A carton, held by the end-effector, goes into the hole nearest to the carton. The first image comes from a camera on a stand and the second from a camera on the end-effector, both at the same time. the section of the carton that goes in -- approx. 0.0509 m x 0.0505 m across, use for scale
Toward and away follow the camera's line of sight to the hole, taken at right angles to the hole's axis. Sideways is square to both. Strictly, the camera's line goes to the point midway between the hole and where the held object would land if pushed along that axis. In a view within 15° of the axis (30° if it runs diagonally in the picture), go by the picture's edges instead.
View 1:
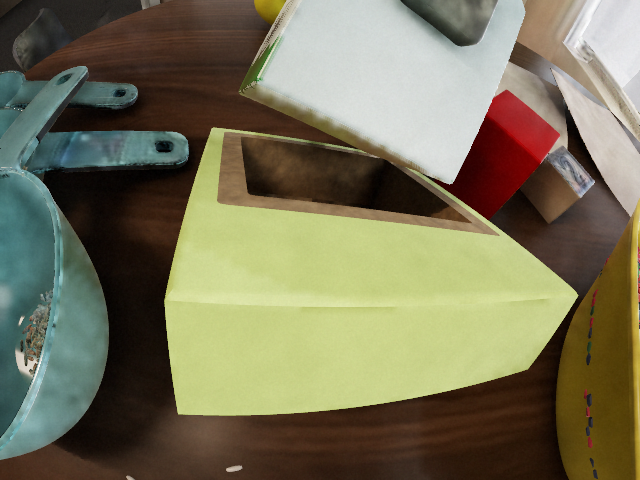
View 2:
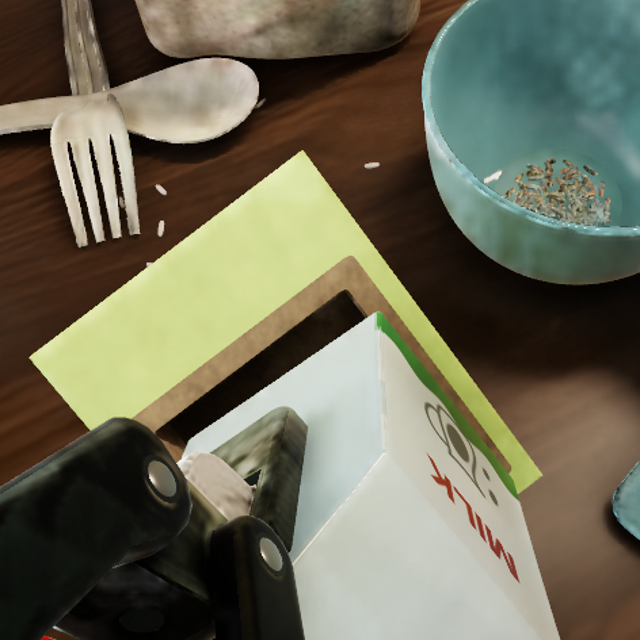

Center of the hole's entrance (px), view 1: [341, 170]
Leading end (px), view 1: [329, 129]
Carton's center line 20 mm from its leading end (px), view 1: [360, 65]
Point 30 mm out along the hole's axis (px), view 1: [368, 63]
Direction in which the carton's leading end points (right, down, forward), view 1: [-0.42, 0.88, 0.24]
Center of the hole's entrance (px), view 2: [321, 451]
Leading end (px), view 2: [352, 460]
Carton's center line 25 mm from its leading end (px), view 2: [352, 530]
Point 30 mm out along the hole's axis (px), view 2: [336, 495]
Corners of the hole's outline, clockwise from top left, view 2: [152, 433], [346, 286], [483, 468], [298, 609]
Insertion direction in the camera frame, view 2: [-0.10, -0.12, 0.99]
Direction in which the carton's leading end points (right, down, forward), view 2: [0.02, -0.37, 0.93]
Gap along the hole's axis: 10 mm
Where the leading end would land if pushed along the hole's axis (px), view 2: [346, 447]
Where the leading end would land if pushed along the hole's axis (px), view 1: [321, 164]
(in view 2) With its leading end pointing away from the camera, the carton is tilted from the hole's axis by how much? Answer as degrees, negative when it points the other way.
-11
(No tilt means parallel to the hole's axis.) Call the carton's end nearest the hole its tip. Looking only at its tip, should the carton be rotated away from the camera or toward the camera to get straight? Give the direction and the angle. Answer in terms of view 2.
Away from the camera, 11°
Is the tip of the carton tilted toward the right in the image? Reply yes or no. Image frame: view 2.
yes
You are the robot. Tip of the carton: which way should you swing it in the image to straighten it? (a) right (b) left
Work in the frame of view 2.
b
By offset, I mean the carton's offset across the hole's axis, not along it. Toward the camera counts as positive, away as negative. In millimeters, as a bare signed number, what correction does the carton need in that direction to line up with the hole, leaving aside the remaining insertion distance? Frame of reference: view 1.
1
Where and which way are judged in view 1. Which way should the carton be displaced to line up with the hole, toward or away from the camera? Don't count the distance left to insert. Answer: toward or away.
toward
